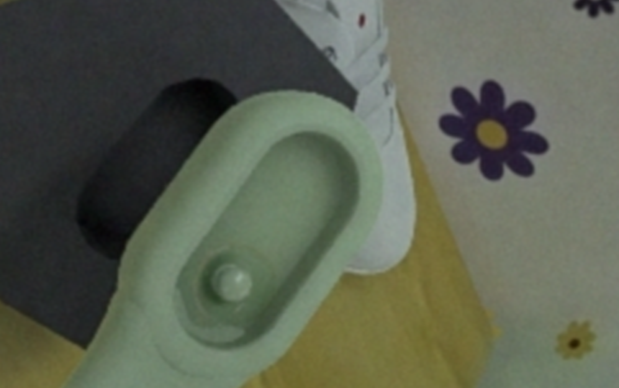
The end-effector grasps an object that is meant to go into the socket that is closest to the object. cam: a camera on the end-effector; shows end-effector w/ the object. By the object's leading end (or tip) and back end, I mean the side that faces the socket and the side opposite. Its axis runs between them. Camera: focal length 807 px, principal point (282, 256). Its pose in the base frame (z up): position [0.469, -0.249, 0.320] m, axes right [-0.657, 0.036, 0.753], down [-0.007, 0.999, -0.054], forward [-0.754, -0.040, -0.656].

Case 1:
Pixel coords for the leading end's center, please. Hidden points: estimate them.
(214, 213)
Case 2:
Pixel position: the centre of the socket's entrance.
(165, 173)
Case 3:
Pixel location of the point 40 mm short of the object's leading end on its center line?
(267, 242)
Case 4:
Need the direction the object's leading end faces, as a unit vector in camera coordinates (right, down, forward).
[-0.35, -0.20, 0.92]
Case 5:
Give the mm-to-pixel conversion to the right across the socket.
3.5
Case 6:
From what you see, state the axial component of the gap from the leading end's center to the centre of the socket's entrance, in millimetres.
27.7 mm
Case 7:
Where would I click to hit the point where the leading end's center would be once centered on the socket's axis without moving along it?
(199, 207)
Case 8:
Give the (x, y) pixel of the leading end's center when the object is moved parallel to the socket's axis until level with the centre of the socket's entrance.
(178, 178)
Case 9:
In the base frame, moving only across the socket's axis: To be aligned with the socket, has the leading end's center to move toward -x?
no
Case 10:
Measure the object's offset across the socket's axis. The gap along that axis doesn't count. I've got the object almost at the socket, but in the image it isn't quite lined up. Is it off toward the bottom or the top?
bottom
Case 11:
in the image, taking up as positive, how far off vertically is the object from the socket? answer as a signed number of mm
-2.3 mm
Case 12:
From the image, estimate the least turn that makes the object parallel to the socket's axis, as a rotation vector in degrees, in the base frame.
[-10, -6, 7]
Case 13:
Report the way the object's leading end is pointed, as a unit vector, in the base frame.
[-0.46, -0.24, -0.86]
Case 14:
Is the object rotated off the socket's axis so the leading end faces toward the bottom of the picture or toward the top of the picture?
down
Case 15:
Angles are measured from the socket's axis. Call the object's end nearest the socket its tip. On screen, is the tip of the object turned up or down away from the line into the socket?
down
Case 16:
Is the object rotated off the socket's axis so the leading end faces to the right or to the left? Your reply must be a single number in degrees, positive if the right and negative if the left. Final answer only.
4
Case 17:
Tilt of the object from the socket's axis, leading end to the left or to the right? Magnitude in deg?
right, 4 degrees
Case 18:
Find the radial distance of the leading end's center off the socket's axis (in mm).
4.4 mm
